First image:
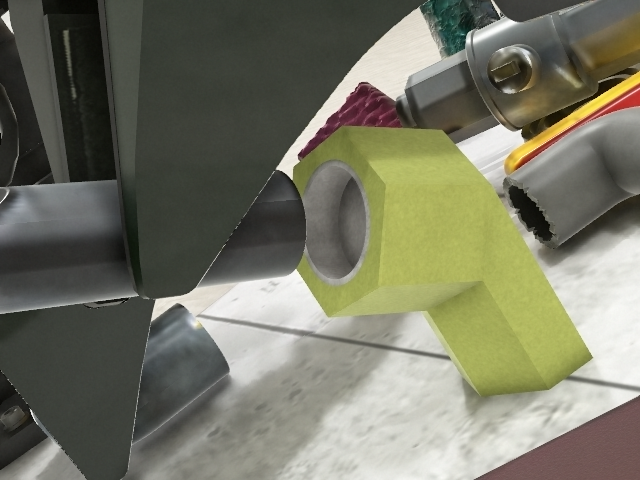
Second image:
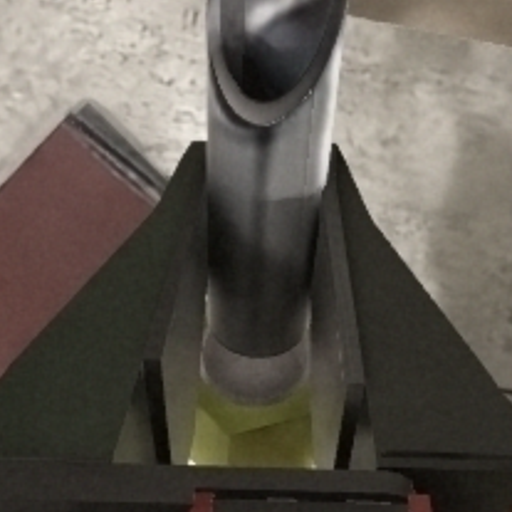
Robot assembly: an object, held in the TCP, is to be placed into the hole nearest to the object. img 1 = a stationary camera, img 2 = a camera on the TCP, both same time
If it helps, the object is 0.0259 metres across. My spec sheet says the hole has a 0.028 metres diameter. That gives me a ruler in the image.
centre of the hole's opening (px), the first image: (333, 222)
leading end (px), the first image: (277, 223)
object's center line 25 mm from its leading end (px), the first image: (184, 232)
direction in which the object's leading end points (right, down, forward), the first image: [0.83, -0.09, 0.56]
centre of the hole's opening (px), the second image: (255, 352)
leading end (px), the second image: (258, 316)
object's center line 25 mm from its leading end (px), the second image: (263, 243)
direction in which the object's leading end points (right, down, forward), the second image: [-0.07, 0.83, 0.55]
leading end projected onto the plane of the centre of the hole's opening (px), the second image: (256, 353)
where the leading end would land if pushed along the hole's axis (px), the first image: (332, 222)
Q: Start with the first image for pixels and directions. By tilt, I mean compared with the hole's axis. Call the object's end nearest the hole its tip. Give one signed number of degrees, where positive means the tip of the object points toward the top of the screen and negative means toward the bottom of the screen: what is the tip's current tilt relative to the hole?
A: 4
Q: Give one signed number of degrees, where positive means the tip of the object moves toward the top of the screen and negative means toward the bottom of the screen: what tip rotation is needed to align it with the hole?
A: -4
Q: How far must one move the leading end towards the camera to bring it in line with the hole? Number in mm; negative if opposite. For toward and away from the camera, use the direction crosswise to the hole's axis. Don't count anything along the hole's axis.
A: 0.3
